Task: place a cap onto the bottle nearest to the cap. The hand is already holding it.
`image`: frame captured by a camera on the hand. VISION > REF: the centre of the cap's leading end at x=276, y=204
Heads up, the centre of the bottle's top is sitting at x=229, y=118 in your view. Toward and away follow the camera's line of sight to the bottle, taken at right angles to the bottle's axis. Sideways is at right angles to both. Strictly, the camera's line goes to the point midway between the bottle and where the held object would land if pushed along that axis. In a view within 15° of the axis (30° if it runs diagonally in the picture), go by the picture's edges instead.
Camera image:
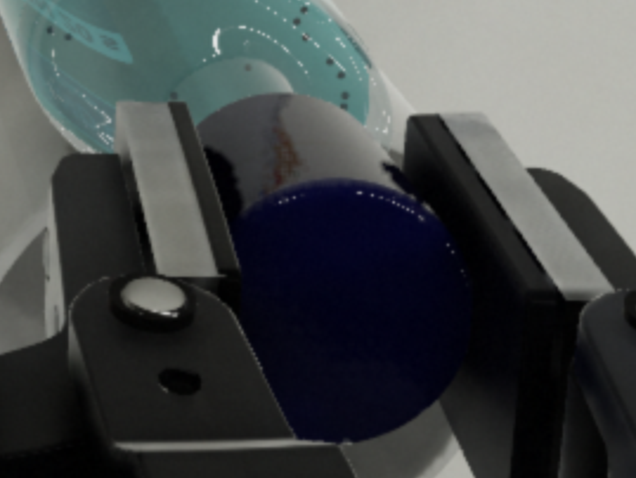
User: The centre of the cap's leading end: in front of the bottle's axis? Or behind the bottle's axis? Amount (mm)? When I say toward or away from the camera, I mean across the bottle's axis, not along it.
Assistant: 0 mm
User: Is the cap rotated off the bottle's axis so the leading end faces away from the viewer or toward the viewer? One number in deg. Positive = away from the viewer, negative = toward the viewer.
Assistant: 18
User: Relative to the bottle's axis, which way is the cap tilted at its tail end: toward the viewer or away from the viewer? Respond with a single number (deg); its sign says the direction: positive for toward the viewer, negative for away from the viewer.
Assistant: 18
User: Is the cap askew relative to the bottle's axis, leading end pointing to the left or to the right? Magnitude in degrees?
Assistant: 1° right
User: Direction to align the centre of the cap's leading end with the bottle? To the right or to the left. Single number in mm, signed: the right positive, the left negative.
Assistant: 0
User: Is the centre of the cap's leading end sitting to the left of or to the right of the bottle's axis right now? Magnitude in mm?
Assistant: 0 mm
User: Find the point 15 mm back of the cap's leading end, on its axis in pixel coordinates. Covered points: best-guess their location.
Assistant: x=307, y=264
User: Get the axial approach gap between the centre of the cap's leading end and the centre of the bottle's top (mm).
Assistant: 16
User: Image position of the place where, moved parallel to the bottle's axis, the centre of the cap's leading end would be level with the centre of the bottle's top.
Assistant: x=225, y=117
